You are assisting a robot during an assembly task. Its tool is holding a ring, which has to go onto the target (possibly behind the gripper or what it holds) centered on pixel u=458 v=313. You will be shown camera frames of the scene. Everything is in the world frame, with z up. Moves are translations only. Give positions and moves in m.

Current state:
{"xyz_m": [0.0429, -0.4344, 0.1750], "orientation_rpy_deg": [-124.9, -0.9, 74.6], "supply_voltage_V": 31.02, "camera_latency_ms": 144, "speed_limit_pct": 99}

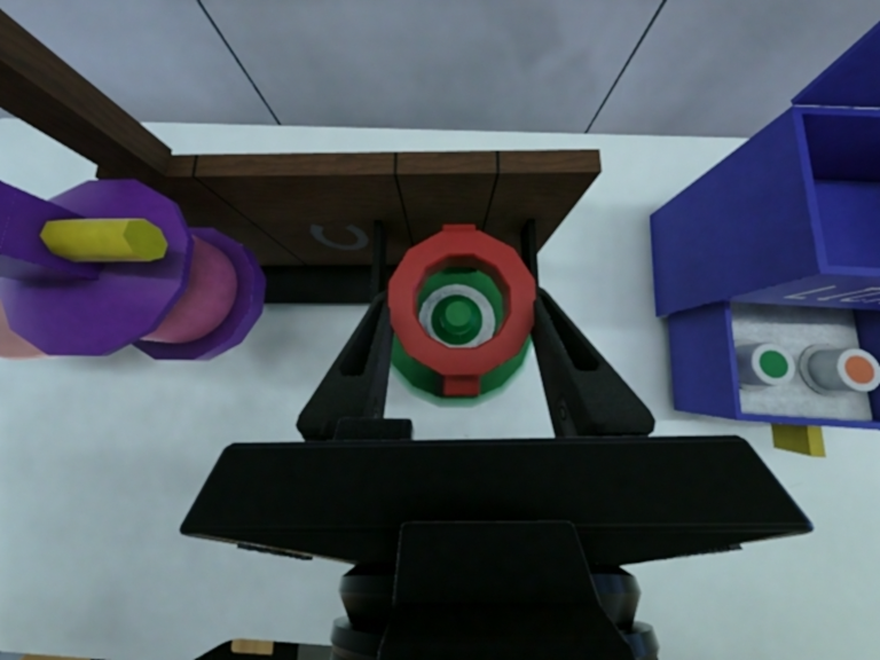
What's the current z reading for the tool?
0.1750 m
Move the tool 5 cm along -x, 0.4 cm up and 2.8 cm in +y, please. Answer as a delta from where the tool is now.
[-0.0500, 0.0280, 0.0040]
